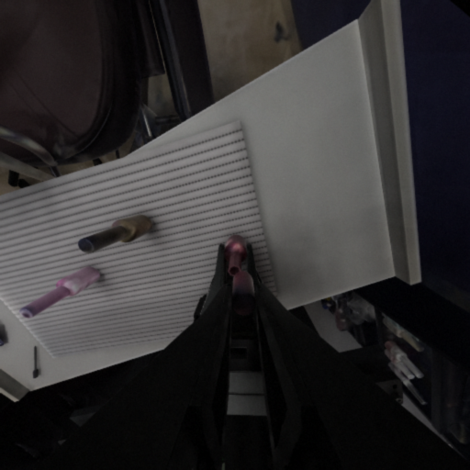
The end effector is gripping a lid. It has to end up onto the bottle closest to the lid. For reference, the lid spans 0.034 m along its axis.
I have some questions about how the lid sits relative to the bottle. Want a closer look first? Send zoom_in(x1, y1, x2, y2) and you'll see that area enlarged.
zoom_in(200, 250, 300, 350)
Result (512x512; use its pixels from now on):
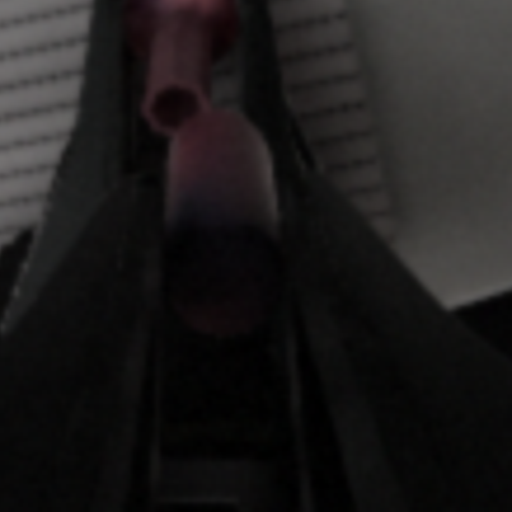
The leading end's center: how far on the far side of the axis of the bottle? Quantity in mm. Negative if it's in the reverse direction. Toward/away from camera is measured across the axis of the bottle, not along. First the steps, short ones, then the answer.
Leading end at (218, 156), bottle at (176, 108)
Gap along the axis ≈ 15.4 mm
Pushed straight on, it lands at (216, 104)
Its miss has a component of 5.4 px toward the camera
Scale that way ≈ 4.87 px/mm
Offset = 5.4 / 4.87 = 1.1 mm
Answer: -1.1
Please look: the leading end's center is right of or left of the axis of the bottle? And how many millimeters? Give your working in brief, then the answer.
Leading end at (218, 156), bottle at (176, 108)
Gap along the axis ≈ 15.4 mm
Pushed straight on, it lands at (216, 104)
Its miss has a component of 40.1 px right
Scale that way ≈ 5.57 px/mm
Offset = 40.1 / 5.57 = 7.2 mm
Answer: 7.2 mm right
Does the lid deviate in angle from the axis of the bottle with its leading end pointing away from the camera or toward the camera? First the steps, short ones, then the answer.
Leading end at (218, 156)
30 mm back along its center line: (223, 263)
If it were straight, that would be at (223, 306)
The difference has a component of 38.6 px toward the camera
At about 6.64 px/mm, that's 38.6 / 6.64 = 5.8 mm
Its tail end leans asin(5.8 / 30) = 11° that way, so its leading end points away from the camera
Answer: Away
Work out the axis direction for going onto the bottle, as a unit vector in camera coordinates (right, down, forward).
[0.03, -0.31, 0.95]
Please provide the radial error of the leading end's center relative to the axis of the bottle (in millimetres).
7.3
